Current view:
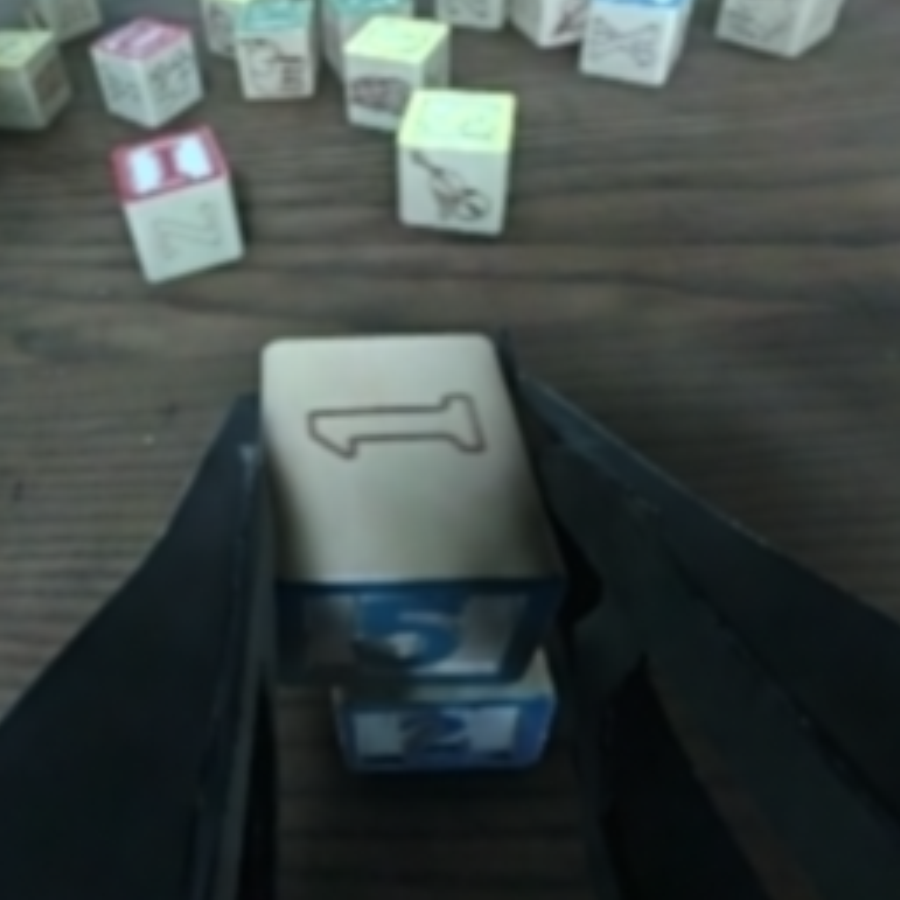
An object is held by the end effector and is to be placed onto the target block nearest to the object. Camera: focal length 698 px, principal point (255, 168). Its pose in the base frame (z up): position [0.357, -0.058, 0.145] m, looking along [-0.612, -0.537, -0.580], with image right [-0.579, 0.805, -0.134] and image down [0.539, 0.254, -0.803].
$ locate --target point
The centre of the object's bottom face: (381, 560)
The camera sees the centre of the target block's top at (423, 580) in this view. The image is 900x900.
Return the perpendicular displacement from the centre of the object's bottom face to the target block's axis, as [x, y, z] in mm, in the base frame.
[-5.1, 4.0, 0.0]

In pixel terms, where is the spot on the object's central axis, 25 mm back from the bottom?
(391, 463)

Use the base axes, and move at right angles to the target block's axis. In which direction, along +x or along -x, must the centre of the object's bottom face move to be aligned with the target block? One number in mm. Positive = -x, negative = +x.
5.1

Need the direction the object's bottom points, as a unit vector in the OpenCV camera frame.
[0.06, 0.80, 0.60]

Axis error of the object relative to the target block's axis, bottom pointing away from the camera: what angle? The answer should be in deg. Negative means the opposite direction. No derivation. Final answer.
1

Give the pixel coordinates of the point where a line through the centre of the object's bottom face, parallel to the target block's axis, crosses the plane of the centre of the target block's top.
(383, 596)

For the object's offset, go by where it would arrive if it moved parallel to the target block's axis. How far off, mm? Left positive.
5.9 mm

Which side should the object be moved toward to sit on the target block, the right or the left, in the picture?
right

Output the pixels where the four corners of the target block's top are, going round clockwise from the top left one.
(322, 489), (492, 478), (555, 698), (338, 707)

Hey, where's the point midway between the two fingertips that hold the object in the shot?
(381, 424)

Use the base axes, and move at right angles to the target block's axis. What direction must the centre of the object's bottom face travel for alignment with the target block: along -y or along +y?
+y

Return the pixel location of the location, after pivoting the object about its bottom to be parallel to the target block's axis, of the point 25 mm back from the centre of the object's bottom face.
(375, 460)

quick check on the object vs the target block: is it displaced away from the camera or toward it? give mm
toward the camera, 2.7 mm

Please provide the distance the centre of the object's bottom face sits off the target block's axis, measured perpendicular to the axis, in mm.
6.5 mm
